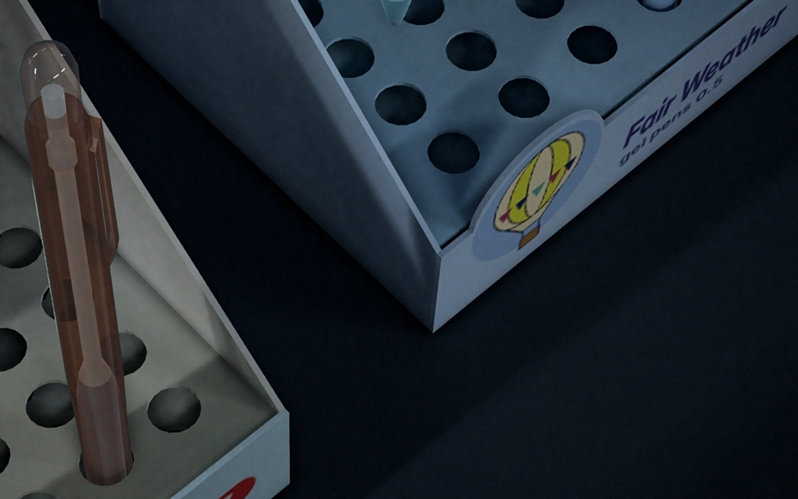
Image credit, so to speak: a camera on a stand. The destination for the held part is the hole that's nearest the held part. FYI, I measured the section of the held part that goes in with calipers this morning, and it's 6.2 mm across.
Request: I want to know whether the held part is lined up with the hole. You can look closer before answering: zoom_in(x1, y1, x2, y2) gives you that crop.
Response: zoom_in(310, 0, 530, 220)
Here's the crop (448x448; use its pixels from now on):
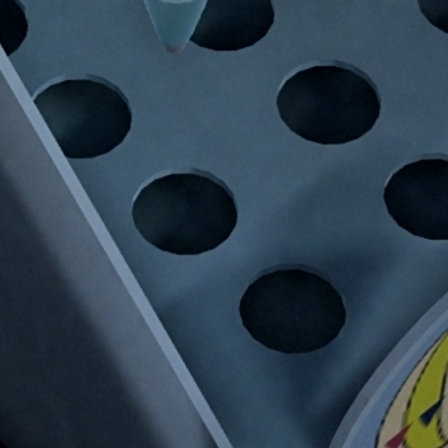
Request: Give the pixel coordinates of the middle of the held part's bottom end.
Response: (174, 45)
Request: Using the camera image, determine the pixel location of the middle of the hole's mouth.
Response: (184, 211)
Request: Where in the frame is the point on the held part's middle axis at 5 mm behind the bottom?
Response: (174, 16)
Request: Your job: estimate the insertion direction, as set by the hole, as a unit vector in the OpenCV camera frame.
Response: [-0.03, 0.50, 0.87]
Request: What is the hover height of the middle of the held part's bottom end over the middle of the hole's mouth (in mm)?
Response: 25.4
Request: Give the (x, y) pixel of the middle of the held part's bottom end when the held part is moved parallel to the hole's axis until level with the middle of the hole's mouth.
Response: (168, 180)
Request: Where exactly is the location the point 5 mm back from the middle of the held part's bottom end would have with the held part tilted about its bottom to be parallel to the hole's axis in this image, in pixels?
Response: (175, 16)
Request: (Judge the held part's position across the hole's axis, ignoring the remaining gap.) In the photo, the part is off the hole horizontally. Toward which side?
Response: The left side
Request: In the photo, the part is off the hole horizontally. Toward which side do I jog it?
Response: The right side
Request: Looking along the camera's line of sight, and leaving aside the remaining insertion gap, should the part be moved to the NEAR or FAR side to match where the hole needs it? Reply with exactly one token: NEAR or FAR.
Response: NEAR
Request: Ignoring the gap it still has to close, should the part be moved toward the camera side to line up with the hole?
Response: Yes
